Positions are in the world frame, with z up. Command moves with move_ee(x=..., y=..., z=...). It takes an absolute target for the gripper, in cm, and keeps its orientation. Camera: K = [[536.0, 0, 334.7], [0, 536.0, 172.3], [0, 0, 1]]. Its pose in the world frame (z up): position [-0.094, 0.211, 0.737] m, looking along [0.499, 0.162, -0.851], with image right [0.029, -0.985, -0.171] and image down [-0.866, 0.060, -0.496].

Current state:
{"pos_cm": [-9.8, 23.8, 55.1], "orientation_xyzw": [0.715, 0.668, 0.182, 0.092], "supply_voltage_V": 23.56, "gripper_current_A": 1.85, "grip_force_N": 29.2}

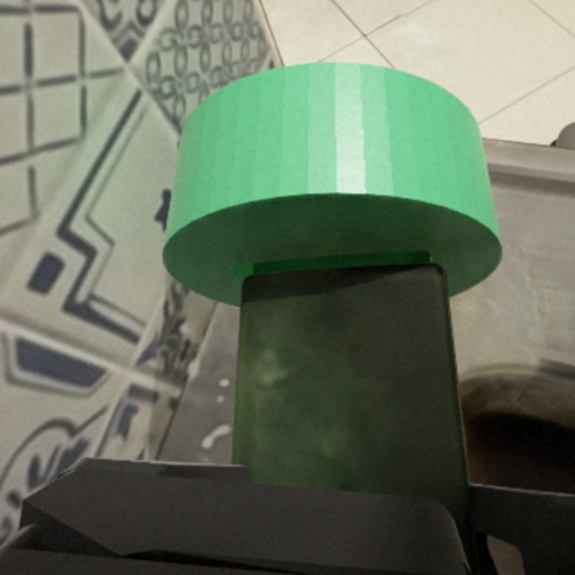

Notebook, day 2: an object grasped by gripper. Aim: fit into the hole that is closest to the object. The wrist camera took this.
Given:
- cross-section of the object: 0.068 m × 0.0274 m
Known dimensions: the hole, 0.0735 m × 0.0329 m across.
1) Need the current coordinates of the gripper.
[-9.8, 23.8, 55.1]
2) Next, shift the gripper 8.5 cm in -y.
move_ee(x=-9.8, y=15.3, z=55.1)
